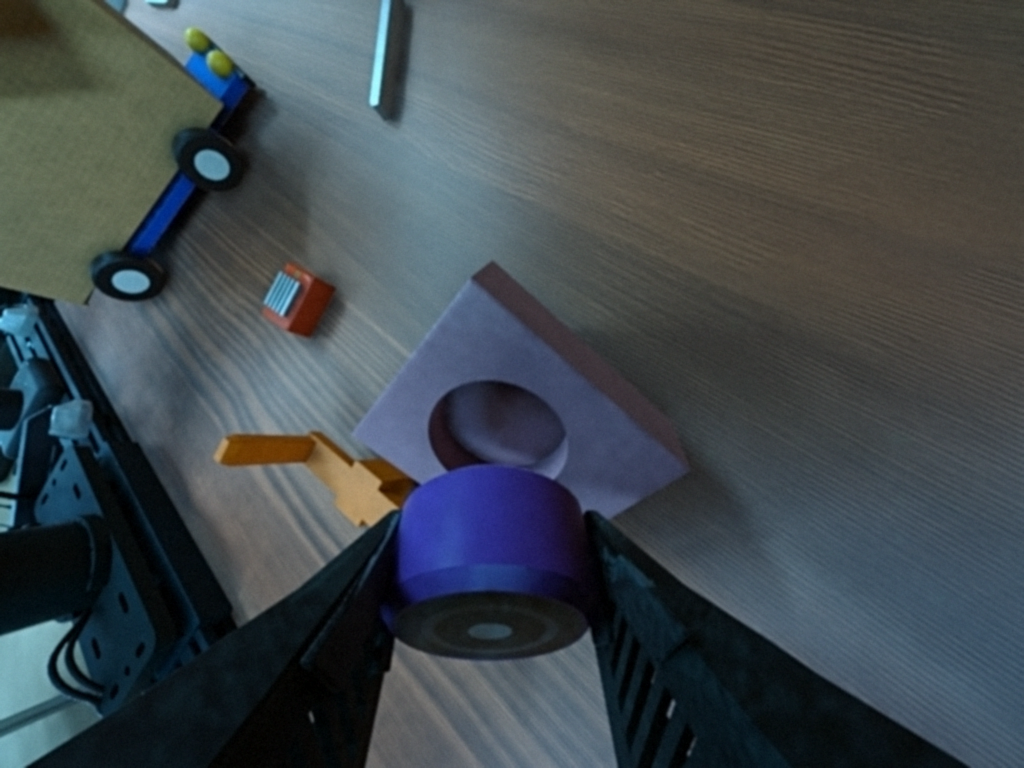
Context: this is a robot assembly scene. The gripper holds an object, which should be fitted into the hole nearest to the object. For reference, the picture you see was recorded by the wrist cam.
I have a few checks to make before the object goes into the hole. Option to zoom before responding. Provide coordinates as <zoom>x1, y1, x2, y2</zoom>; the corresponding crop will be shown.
<zoom>310, 340, 720, 750</zoom>
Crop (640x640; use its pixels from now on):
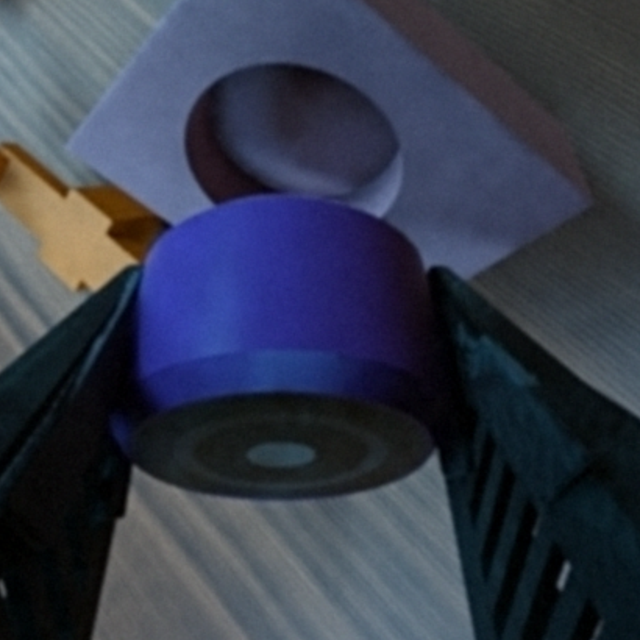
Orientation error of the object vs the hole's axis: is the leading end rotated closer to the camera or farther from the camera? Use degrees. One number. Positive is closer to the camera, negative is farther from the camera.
+7
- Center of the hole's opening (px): [290, 161]
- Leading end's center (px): [286, 269]
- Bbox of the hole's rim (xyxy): [184, 62, 402, 243]
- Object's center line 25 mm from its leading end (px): [281, 438]
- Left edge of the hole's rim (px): [184, 128]
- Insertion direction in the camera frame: [0.17, -0.47, 0.87]
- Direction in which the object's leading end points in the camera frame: [-0.02, -0.62, 0.78]
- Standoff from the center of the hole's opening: 28.8 mm
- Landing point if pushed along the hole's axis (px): [314, 164]
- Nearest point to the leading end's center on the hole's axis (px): [255, 264]
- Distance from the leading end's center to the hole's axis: 5.4 mm
